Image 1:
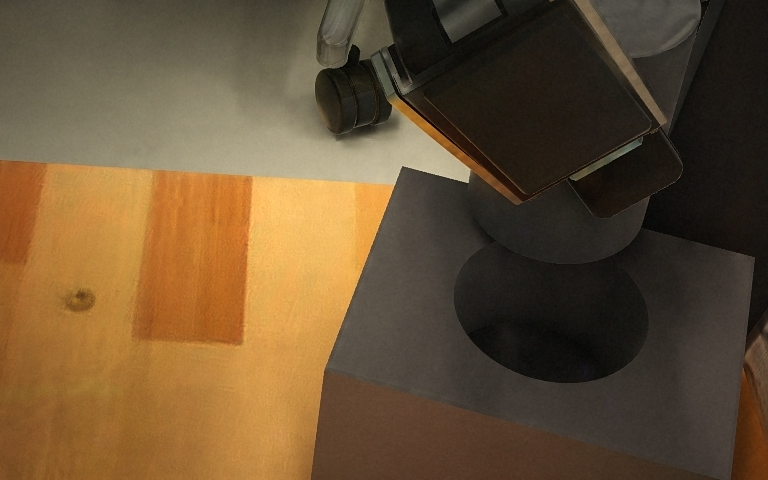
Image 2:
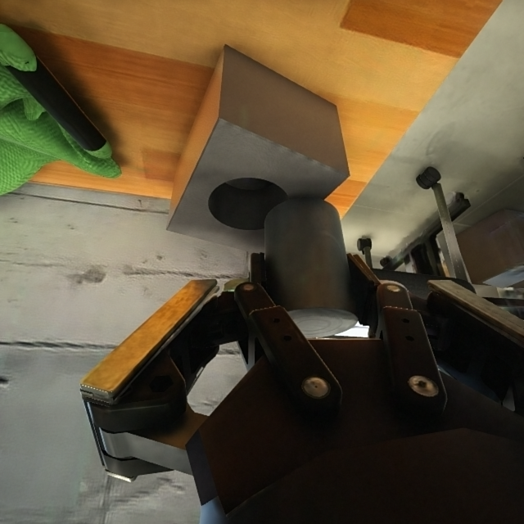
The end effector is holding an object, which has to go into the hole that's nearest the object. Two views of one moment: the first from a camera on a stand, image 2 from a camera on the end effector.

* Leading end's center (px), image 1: x=555, y=200
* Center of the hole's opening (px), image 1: x=551, y=305
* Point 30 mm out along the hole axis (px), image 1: x=577, y=212
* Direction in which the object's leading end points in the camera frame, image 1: [-0.07, 0.69, 0.72]
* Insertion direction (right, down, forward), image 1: [-0.11, 0.69, 0.71]
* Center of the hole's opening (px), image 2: x=249, y=206
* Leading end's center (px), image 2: x=301, y=222
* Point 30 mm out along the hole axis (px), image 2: x=248, y=254
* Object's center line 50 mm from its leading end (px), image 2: x=309, y=303
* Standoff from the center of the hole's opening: 3.4 mm
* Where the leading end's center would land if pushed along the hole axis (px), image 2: x=301, y=217
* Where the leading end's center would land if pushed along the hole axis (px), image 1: x=552, y=210

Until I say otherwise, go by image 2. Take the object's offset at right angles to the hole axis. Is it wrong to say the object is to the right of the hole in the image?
No

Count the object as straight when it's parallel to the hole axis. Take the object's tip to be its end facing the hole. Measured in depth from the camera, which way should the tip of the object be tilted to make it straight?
Toward the camera

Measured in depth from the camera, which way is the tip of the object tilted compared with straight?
Away from the camera

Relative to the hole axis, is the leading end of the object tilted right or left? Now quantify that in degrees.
0°

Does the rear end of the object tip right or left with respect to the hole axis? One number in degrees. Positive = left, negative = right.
0

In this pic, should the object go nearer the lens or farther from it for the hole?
Nearer
